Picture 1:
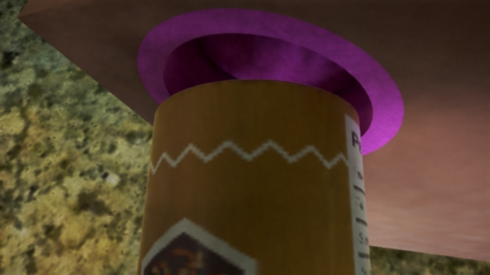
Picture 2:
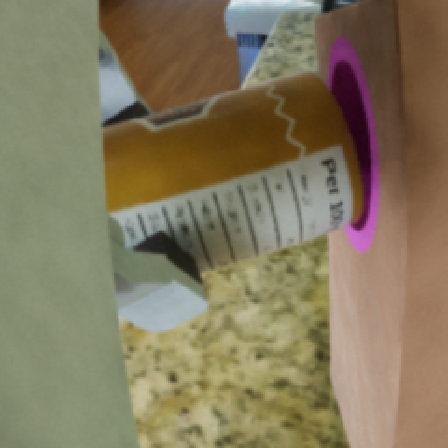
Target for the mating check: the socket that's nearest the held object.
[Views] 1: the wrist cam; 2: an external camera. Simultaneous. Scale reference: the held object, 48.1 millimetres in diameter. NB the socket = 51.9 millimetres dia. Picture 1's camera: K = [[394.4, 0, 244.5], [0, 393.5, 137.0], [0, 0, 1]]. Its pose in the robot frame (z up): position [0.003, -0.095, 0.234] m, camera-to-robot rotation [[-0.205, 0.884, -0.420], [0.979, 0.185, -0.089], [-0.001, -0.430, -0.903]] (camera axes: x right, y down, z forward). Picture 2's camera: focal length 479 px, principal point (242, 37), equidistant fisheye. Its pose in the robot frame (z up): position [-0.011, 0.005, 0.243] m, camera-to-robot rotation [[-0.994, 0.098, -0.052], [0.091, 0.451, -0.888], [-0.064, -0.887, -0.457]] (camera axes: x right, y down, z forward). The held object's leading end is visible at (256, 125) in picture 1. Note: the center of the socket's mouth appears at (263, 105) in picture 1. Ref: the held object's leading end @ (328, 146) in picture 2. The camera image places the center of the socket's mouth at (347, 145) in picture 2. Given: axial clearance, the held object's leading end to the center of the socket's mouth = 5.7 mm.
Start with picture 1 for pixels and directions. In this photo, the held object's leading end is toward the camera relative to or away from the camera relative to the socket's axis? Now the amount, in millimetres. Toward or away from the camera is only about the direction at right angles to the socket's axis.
Away, 0.2 mm
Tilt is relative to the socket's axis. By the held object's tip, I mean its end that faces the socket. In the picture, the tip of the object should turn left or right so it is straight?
right
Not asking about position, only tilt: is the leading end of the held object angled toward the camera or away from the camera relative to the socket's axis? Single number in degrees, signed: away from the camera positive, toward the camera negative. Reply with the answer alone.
-4
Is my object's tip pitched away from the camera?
No.
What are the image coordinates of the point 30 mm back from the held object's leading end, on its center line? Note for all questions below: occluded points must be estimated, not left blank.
(253, 253)
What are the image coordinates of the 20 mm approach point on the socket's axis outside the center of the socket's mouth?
(243, 179)
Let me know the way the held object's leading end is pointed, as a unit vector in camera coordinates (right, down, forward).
[0.03, -0.94, 0.34]
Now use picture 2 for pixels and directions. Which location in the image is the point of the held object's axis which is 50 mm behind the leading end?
(165, 197)
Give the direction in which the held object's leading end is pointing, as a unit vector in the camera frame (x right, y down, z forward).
[0.95, -0.26, 0.16]
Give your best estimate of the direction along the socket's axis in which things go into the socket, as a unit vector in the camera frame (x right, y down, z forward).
[1.00, -0.08, 0.01]
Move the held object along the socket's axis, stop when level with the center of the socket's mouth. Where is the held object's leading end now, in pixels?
(347, 144)
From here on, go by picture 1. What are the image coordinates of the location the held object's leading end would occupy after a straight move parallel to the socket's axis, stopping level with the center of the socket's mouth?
(261, 105)
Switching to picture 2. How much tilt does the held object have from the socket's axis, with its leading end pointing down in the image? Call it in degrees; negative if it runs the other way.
-12
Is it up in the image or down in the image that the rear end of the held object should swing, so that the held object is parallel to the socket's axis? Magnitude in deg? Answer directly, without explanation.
Up, 12°
